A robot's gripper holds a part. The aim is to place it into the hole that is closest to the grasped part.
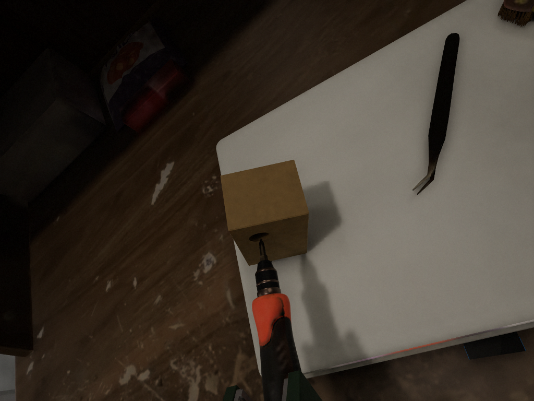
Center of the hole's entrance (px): (259, 237)
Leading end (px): (260, 239)
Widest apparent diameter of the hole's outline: 22 px
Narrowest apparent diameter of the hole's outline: 8 px
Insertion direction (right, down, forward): [-0.19, -0.87, 0.46]
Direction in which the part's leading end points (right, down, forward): [-0.15, -0.84, 0.53]
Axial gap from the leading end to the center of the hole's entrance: 1 mm
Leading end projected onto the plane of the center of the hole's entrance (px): (260, 236)
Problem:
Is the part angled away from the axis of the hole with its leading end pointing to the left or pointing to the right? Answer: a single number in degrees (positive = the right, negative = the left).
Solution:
+2
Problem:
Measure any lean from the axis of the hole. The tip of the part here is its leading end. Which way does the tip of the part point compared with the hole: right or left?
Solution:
Right
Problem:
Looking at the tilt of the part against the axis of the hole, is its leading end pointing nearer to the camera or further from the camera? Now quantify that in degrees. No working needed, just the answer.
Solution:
Further, 5 degrees
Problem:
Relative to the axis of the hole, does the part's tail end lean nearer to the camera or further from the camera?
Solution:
Nearer
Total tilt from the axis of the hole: 5 degrees
